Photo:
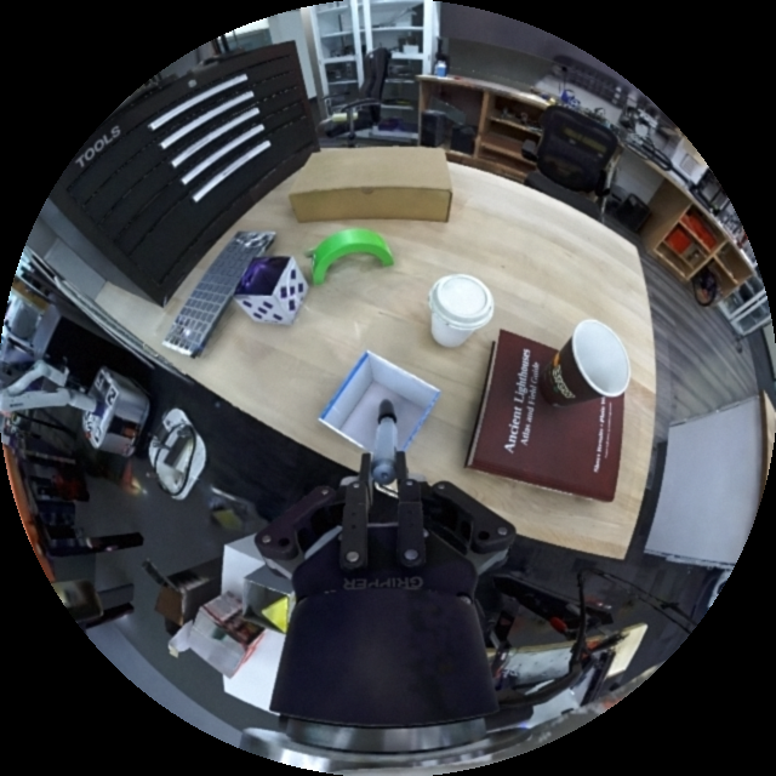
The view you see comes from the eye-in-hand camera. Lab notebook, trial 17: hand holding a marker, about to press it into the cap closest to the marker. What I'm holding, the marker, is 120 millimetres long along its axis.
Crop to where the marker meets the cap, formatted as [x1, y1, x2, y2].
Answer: [310, 350, 440, 480]
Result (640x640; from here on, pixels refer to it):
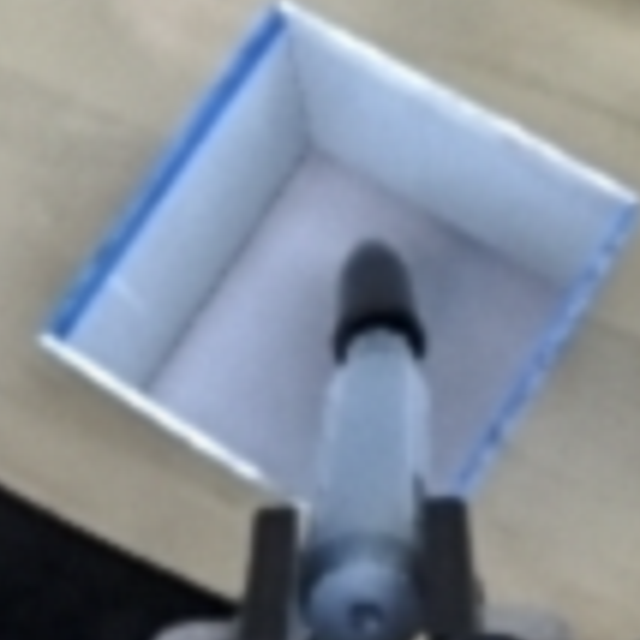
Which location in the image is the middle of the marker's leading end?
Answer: (379, 362)
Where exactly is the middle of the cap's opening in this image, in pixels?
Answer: (379, 345)
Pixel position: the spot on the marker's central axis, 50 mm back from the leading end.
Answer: (374, 445)
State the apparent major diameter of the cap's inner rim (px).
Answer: 76 px
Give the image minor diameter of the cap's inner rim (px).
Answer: 67 px
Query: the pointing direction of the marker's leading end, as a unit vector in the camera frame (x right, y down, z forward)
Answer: [0.02, -0.19, 0.98]
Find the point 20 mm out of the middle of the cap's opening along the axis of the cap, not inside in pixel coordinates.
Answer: (382, 387)
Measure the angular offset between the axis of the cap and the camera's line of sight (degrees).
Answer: 28 degrees
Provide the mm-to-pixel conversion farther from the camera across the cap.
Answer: 3.8
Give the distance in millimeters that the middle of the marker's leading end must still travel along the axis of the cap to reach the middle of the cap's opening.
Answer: Can't tell exactly at this size: roughly 0 to 27 mm. A closer look would settle it.
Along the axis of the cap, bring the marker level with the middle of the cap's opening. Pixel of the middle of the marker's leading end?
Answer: (378, 345)
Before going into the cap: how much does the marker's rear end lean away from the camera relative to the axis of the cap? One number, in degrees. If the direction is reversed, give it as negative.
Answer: -10
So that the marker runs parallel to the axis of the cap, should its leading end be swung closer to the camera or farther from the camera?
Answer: closer
